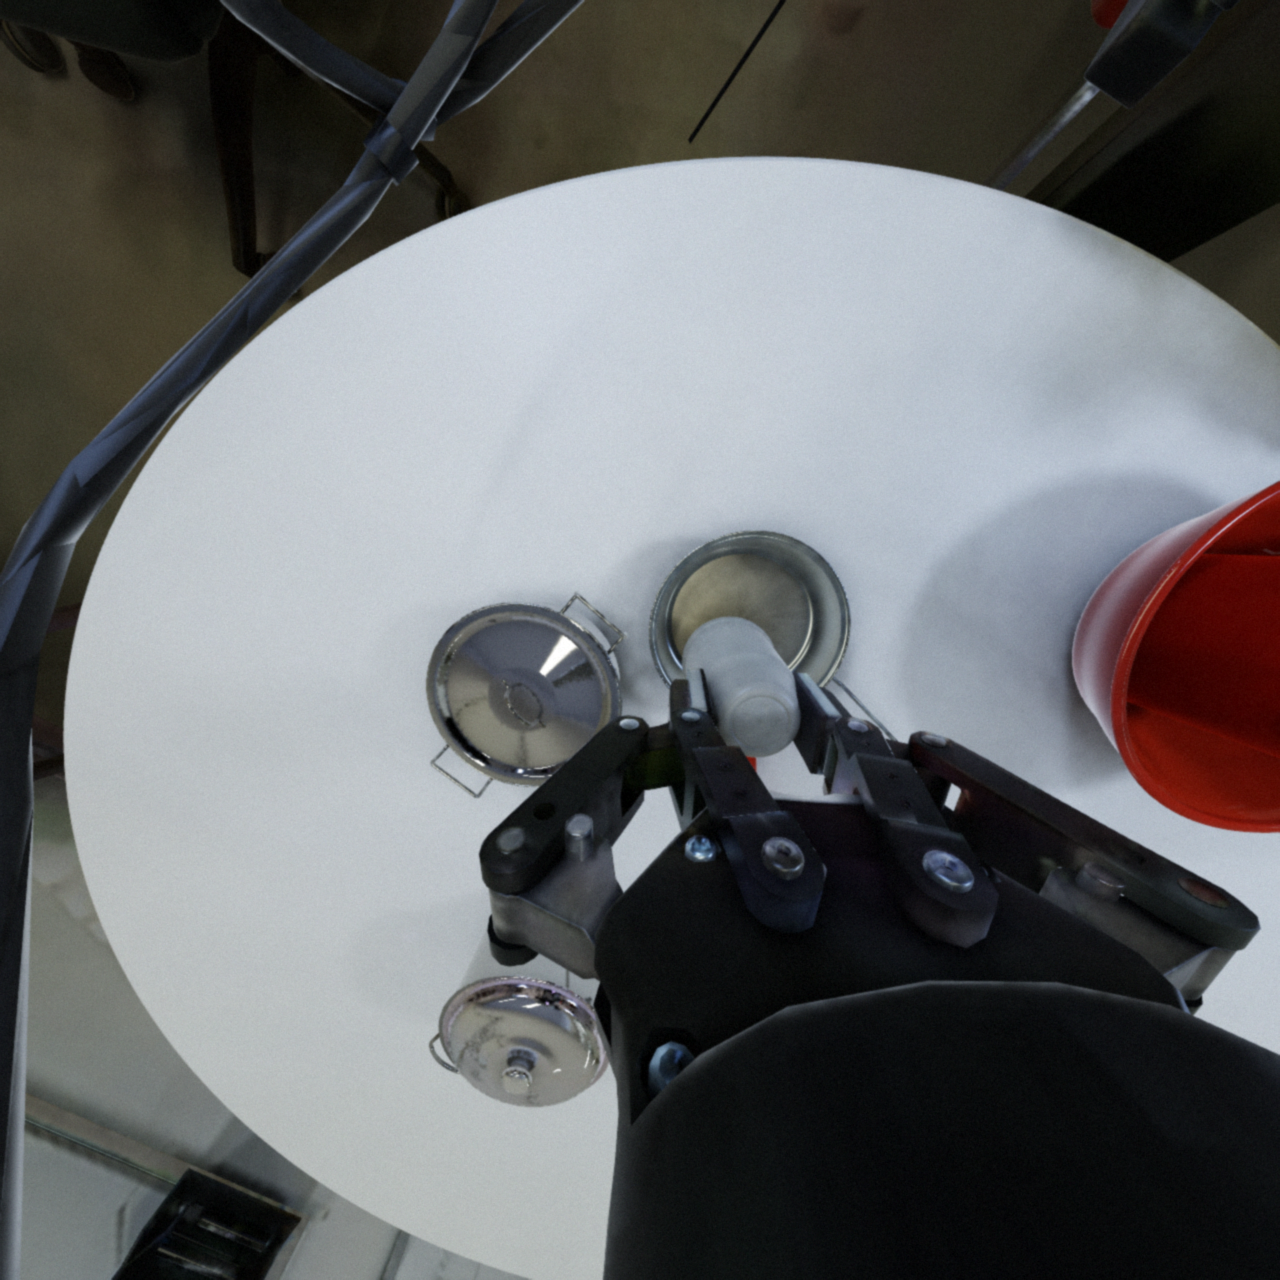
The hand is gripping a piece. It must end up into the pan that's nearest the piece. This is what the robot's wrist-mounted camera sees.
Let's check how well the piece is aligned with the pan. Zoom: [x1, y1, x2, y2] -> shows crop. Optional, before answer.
[610, 470, 980, 840]
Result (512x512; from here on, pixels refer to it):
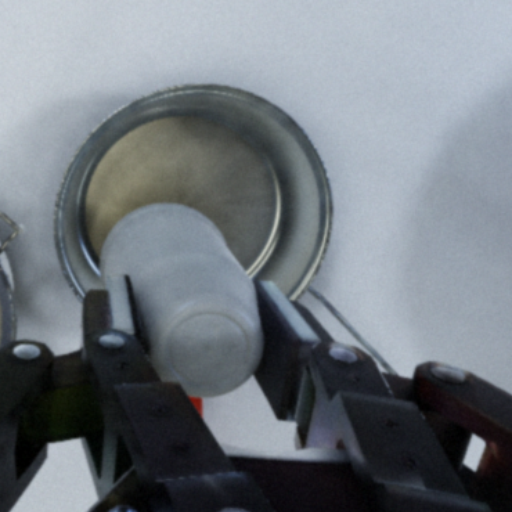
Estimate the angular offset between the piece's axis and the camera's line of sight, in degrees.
19
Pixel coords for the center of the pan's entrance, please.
(191, 226)
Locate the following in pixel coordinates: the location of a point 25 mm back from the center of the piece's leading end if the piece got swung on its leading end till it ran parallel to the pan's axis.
(174, 288)
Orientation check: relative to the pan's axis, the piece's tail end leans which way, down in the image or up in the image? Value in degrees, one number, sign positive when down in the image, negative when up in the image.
-1
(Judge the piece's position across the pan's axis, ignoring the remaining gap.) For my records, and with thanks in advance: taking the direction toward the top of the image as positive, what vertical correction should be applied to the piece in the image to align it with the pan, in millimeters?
+14 mm
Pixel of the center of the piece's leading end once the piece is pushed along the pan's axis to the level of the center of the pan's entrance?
(161, 262)
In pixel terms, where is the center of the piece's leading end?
(162, 264)
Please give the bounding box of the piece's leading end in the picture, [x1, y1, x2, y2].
[99, 202, 226, 322]
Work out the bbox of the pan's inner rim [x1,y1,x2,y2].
[60, 91, 325, 345]
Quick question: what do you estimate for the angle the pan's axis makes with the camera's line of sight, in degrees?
18
